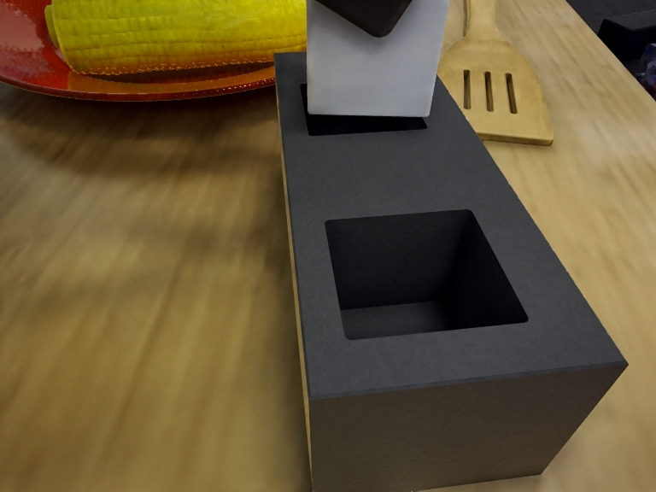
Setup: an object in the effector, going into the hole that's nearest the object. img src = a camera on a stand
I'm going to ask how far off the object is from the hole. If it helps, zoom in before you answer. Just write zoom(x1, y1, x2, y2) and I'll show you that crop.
zoom(200, 0, 450, 250)
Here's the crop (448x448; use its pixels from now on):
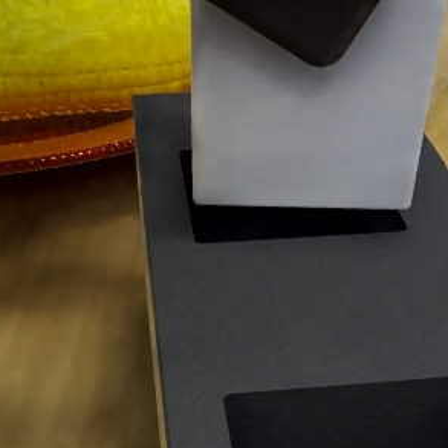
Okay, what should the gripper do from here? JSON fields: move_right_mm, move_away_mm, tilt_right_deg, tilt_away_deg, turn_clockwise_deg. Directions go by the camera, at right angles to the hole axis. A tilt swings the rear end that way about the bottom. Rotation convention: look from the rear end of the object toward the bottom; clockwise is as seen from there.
{"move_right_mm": -1.8, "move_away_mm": 0.1, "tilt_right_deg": -1, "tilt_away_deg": 0, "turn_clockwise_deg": -8}
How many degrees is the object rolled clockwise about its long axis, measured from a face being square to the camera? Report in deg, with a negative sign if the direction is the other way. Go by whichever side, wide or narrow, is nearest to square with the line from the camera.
-4
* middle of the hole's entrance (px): (285, 187)
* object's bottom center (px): (297, 162)
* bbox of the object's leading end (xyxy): [192, 119, 411, 212]
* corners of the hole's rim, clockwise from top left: (178, 150), (361, 140), (409, 230), (195, 244)
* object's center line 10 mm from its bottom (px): (301, 105)
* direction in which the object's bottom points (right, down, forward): [-0.02, 0.72, 0.69]
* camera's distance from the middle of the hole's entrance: 16.2 cm
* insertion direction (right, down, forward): [0.00, 0.72, 0.69]
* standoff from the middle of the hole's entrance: 5.1 mm
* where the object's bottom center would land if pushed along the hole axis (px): (296, 188)
